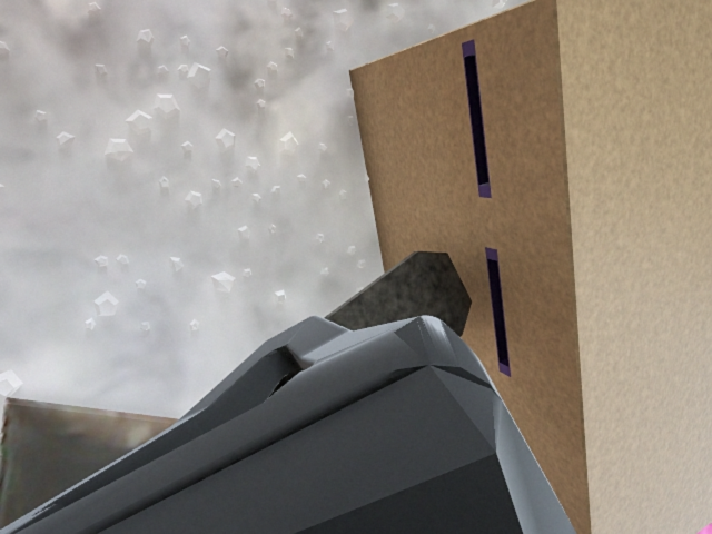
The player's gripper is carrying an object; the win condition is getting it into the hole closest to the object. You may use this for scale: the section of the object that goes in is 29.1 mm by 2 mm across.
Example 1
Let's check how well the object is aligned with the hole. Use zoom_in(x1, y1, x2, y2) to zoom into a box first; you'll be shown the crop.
zoom_in(260, 110, 600, 450)
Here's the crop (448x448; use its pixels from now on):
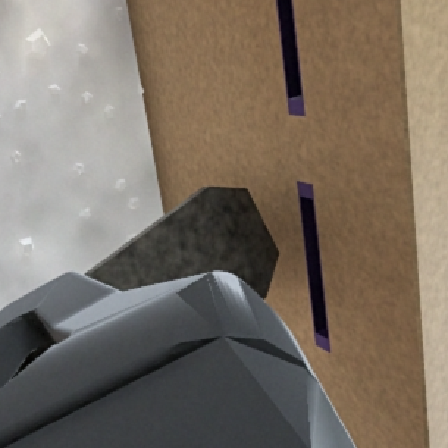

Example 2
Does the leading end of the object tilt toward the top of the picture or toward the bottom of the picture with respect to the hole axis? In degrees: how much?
18° up
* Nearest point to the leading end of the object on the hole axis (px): (292, 277)
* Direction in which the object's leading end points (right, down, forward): [0.72, -0.54, 0.44]
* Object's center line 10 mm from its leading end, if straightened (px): (220, 235)

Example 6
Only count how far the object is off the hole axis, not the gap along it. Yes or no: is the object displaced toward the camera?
No
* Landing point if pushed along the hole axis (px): (282, 213)

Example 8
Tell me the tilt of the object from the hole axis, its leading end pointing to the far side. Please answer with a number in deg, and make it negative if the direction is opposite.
3

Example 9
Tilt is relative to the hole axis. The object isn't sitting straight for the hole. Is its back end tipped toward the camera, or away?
Toward
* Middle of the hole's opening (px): (314, 268)

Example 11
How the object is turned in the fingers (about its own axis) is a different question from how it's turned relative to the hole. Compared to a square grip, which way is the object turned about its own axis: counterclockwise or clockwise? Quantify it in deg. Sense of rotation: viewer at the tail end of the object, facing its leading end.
1° counterclockwise
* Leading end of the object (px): (260, 220)
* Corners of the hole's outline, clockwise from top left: (299, 196), (312, 199), (328, 339), (315, 332)

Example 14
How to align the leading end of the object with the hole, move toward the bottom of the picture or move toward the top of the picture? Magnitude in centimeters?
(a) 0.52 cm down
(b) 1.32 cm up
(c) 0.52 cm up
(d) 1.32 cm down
d

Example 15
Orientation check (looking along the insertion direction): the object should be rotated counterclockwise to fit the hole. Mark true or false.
False

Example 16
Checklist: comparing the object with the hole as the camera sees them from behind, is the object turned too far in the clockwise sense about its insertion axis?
No
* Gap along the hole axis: 0.58 cm
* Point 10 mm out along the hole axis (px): (275, 284)
